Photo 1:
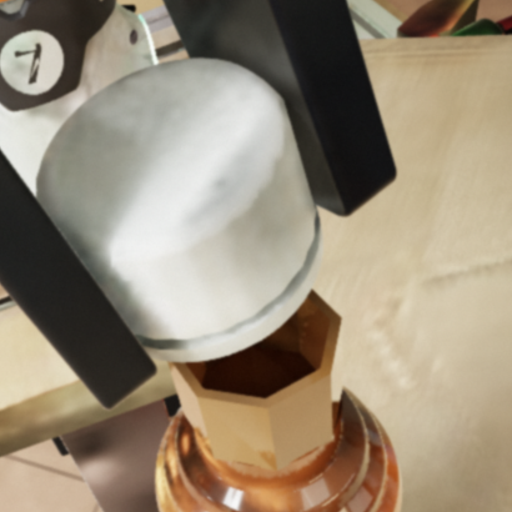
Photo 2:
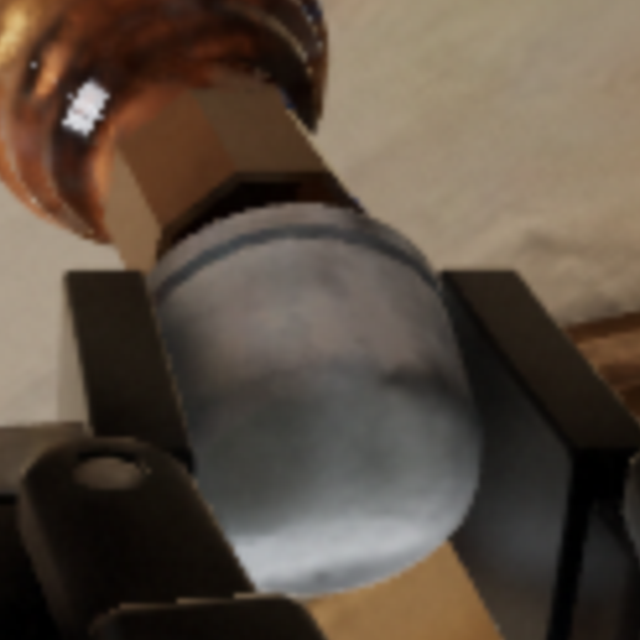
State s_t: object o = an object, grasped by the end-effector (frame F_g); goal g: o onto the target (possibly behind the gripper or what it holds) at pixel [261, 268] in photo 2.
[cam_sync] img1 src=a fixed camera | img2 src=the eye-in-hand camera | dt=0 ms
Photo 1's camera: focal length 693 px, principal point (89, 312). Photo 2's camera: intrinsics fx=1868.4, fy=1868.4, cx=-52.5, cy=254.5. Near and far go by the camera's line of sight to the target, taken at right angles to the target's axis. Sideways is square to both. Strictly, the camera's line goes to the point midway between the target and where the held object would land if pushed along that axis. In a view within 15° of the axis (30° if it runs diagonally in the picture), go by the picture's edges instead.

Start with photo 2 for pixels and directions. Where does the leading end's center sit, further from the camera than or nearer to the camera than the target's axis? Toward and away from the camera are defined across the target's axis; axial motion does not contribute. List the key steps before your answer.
Photo 2: leading end at (282, 335), target at (261, 268)
Photo 1: leading end at (200, 258), target at (251, 335)
Let g be the gap along the axis, d the offset away from photo 2's camera, and s the offset to the right in photo 2
s ≈ -1.5 mm
In photo 2 it looks 6.2 mm out along the axis: 0.63 g + 0.77 d = 6.2
In photo 1 it looks 10.4 mm out along the axis: 0.63 g - 0.38 d + 0.68 s = 10.4
Solving: g = 15.4 mm, d = -4.5 mm
Answer: nearer
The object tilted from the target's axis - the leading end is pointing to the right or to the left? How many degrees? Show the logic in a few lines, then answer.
Leading end at (282, 335)
20 mm back along its center line: (319, 486)
If it were straight, that would be at (362, 475)
The difference has a component of 42.5 px to the left
At about 12.21 px/mm, that's 42.5 / 12.21 = 3.5 mm
Its rear end leans asin(3.5 / 20) = 10° that way, so its leading end points to the right
Answer: right, 10°
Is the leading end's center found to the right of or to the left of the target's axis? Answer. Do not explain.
left
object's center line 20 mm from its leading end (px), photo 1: (148, 146)
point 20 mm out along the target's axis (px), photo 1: (234, 229)
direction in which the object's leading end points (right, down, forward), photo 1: [0.39, 0.52, 0.77]
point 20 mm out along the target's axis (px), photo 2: (332, 389)
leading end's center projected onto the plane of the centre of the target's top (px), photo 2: (230, 245)
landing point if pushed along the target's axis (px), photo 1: (216, 334)
